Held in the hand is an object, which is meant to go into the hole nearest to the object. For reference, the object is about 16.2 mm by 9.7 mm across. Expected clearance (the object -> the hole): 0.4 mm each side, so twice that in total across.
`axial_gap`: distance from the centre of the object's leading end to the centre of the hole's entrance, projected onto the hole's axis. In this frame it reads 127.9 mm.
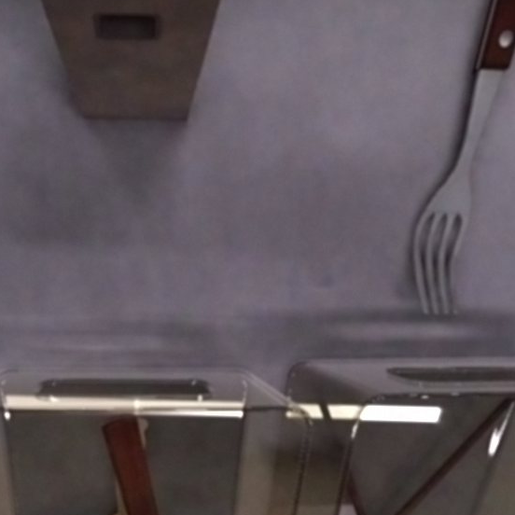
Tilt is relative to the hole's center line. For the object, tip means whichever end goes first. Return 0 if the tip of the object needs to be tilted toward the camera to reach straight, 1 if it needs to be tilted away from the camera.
0

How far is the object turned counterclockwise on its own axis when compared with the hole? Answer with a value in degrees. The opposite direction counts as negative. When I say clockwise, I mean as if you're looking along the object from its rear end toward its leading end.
-9

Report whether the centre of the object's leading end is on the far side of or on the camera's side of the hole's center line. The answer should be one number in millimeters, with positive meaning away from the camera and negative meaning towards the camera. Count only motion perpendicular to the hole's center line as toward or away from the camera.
5.0

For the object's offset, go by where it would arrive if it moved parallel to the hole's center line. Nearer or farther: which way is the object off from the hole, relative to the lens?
Farther

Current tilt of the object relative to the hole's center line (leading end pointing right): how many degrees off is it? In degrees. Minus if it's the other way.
-13

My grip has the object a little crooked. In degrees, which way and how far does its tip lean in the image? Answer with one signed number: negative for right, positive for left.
13°

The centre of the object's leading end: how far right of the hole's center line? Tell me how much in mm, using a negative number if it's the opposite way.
-4.5
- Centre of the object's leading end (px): [117, 417]
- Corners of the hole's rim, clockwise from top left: [97, 14], [156, 16], [154, 38], [101, 37]
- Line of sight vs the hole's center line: 64°
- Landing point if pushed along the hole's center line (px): [112, 36]
